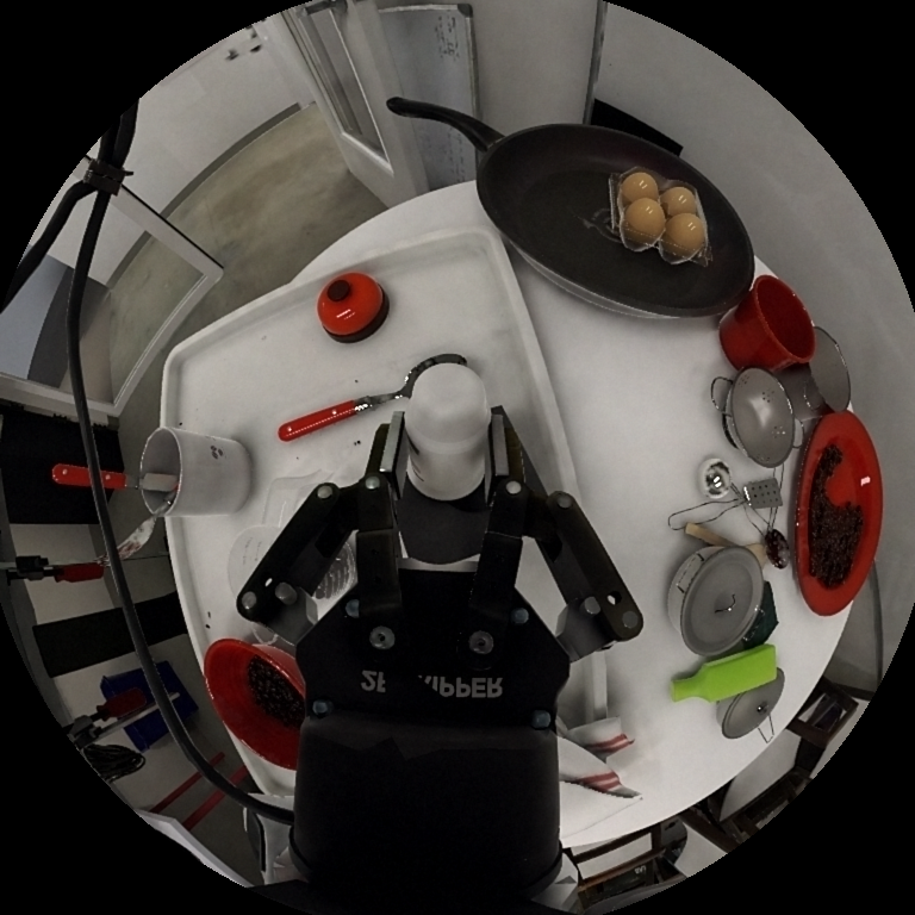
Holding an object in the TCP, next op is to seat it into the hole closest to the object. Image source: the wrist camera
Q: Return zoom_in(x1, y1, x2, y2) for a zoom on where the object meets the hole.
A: zoom_in(320, 350, 570, 600)
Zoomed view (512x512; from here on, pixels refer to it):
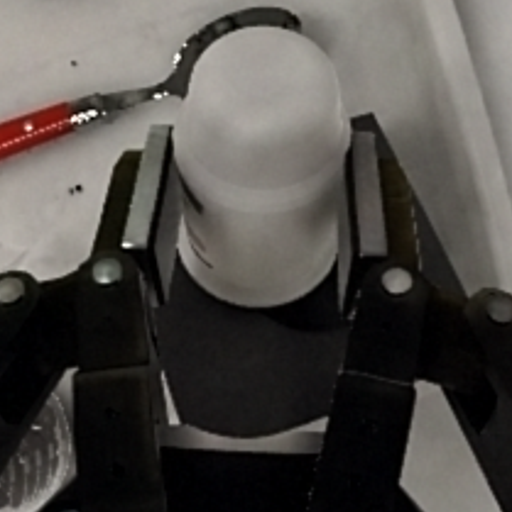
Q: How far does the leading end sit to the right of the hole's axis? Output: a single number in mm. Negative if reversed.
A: -16.5
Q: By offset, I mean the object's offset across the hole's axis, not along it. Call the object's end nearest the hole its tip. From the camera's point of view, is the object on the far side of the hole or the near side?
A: The far side
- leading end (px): (258, 229)
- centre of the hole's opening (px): (315, 252)
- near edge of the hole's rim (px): (308, 331)
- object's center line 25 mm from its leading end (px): (260, 185)
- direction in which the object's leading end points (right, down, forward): [-0.05, 0.45, 0.89]
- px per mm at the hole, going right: 3.6
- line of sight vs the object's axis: 26.1°
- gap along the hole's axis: 2.5 mm
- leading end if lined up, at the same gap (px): (316, 249)
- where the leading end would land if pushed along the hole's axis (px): (258, 233)
